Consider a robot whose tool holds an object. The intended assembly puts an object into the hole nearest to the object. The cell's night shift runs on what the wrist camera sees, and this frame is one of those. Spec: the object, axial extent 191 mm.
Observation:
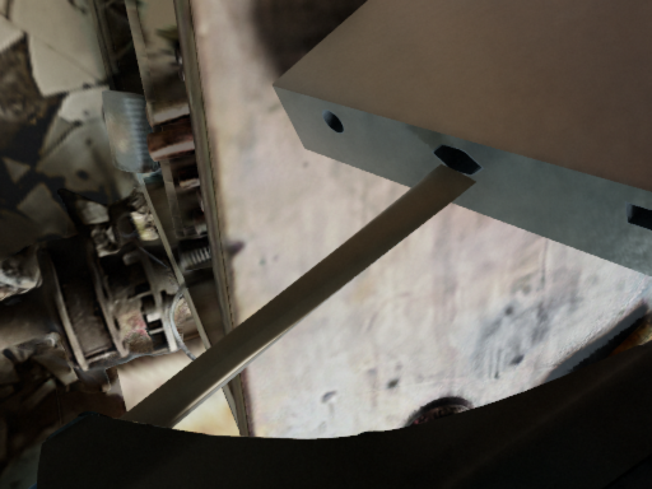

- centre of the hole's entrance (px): (456, 160)
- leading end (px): (458, 172)
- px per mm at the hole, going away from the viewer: 2.1
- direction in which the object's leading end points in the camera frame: [0.77, -0.60, 0.22]
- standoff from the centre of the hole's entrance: 2.3 mm
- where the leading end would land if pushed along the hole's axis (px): (463, 166)
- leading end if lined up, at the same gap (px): (451, 165)
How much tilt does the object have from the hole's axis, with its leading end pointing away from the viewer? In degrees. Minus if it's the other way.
-4.1
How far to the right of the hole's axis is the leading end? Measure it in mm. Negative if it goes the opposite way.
+2.5
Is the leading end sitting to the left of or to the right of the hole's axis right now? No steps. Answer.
right
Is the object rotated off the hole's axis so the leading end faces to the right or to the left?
right
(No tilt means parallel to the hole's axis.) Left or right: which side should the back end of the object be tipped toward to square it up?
Right
